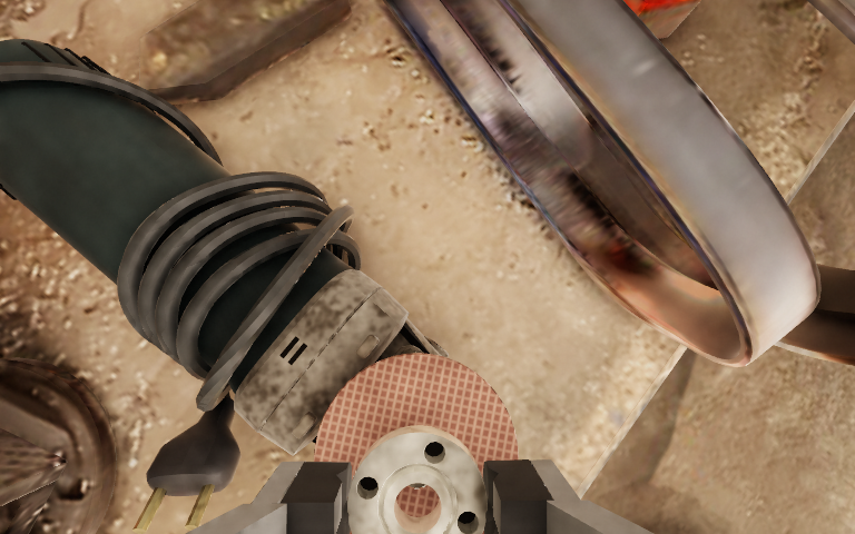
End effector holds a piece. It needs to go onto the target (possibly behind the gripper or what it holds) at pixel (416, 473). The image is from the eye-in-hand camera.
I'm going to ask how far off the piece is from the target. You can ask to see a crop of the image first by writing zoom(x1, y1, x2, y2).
zoom(300, 334, 500, 534)
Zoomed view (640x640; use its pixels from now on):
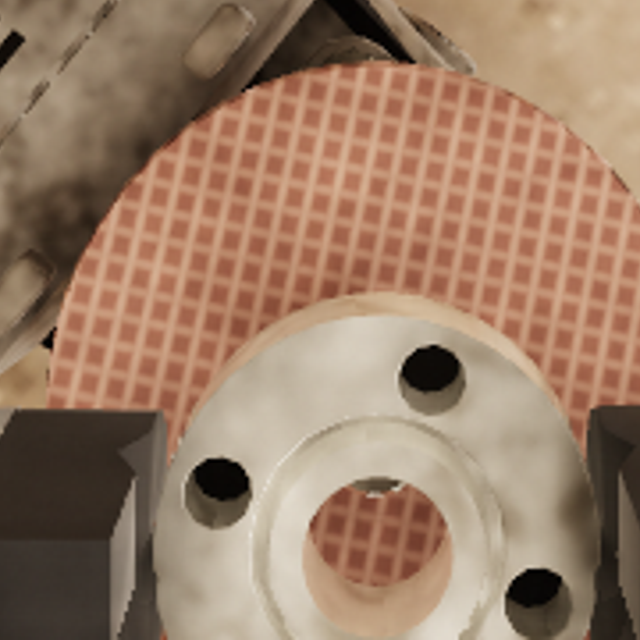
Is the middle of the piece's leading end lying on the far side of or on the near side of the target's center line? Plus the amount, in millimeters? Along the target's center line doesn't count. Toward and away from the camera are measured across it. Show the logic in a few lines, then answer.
Leading end at (377, 511), target at (374, 447)
Gap along the axis ≈ 20.6 mm
Pushed straight on, it lands at (378, 399)
Its miss has a component of 48.0 px to the near side
Scale that way ≈ 12.05 px/mm
Offset = 48.0 / 12.05 = 4.0 mm
=> Near side, 4.0 mm
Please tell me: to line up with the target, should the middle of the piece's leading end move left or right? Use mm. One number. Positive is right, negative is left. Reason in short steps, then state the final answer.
Leading end at (377, 511), target at (374, 447)
Gap along the axis ≈ 20.6 mm
Pushed straight on, it lands at (378, 399)
Its miss has a component of 3.0 px right
Scale that way ≈ 11.37 px/mm
Offset = 3.0 / 11.37 = 0.3 mm
=> -0.3
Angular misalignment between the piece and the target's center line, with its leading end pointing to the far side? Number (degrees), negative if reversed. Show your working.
If it were straight, the piece would be seen about 24° from end-on
It's seen about 25° from end-on
Its rear end leans 25 - 24 = 1° to the far side, so its leading end points to the near side
=> -1
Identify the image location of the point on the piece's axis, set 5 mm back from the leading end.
(377, 548)
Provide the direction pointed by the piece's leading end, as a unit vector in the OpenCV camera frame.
[-0.02, 0.10, 0.99]
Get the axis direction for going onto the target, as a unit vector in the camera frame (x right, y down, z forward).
[-0.03, 0.13, 0.99]
